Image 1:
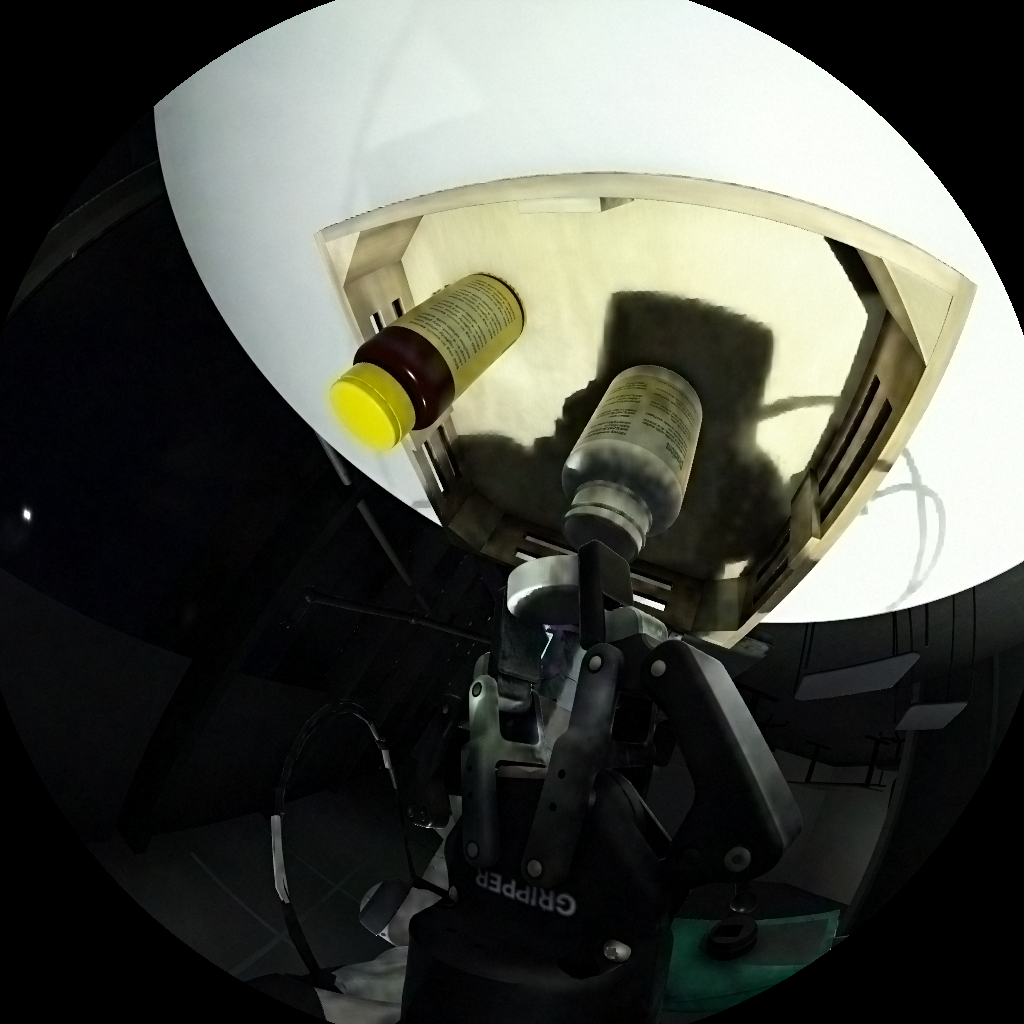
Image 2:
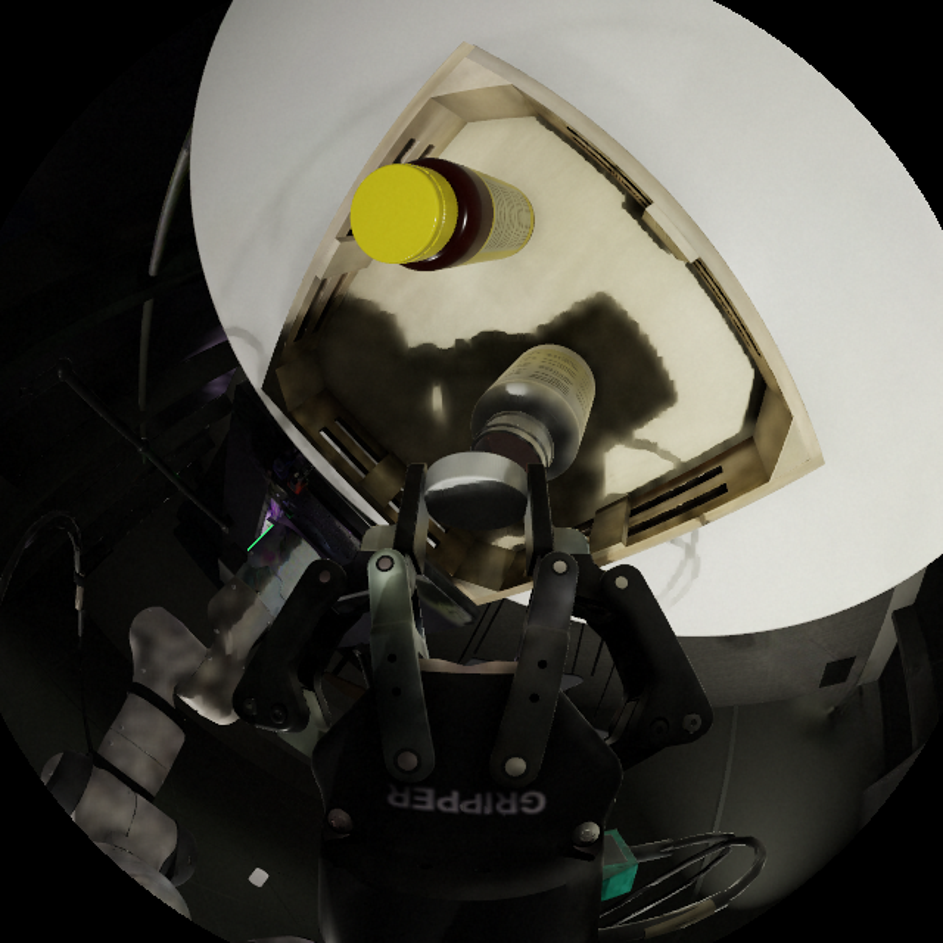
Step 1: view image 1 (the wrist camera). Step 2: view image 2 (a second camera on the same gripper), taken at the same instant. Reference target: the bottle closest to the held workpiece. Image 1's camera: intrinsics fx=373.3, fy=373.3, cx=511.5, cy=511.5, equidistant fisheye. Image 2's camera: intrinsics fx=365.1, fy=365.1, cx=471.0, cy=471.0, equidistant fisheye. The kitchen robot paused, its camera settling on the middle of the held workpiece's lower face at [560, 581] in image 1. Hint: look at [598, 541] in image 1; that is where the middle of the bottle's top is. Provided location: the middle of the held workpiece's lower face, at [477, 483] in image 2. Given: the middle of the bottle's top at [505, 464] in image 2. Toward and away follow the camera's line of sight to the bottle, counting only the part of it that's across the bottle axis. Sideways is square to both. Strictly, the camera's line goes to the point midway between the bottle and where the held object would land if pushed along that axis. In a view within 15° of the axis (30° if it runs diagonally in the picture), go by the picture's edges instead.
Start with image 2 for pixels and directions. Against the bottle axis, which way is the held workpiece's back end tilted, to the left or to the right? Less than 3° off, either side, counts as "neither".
Right

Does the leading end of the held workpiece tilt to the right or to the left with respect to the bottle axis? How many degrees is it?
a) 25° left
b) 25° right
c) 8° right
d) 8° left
a

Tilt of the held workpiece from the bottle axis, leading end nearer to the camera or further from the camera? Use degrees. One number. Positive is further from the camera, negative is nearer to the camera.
-10

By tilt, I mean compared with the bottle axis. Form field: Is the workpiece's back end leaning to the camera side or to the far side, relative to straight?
The back end leans 10° to the far side.

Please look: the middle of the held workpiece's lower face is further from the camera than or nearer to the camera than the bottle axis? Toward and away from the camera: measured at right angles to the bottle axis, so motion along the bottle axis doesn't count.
Nearer

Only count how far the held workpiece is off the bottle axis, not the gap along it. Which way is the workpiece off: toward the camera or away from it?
Toward the camera, 3.7 mm.

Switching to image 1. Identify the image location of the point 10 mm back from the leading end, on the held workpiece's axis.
[561, 605]

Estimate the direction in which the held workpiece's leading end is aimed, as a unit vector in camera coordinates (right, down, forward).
[0.03, -0.80, 0.60]

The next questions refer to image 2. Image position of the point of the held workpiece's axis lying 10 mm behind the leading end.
[475, 505]

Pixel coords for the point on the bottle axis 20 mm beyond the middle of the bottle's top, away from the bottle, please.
[489, 491]

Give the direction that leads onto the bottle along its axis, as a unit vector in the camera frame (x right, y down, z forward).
[0.40, -0.55, 0.73]

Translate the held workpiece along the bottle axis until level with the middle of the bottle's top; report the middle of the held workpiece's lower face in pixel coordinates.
[498, 451]

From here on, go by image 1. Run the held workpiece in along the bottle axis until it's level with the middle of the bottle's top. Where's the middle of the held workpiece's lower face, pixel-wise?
[583, 534]

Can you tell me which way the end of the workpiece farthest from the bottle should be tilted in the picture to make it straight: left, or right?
Left
